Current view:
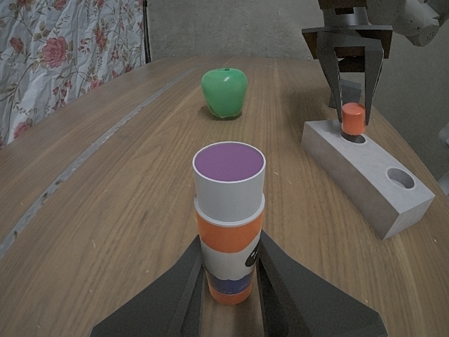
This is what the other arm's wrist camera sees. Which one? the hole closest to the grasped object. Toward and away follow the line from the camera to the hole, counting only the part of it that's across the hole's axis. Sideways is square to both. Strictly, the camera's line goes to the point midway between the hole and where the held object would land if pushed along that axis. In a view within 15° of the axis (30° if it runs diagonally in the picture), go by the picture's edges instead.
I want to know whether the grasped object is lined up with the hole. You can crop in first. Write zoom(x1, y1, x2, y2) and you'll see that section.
zoom(310, 60, 410, 160)
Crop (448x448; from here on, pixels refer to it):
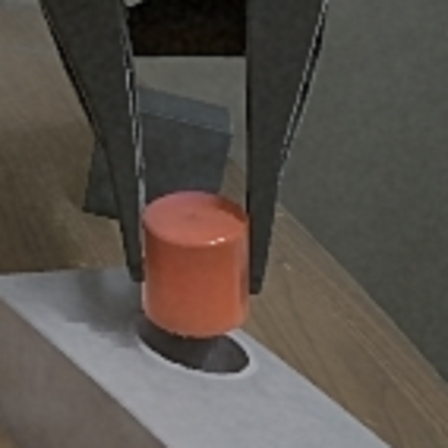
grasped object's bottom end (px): [196, 306]
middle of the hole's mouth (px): [193, 343]
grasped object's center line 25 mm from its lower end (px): [195, 216]
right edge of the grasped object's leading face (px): [248, 312]
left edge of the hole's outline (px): [137, 325]
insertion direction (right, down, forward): [0.02, 0.81, 0.59]
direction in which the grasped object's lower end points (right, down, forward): [0.31, 0.74, 0.60]
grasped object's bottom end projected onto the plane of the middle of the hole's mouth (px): [186, 341]
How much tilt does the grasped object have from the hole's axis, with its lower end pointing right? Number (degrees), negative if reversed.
12
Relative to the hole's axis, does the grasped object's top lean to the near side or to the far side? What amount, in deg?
near side, 13 deg
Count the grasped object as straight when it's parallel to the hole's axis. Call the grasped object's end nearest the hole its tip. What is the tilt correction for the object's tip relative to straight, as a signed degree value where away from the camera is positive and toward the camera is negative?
-13°
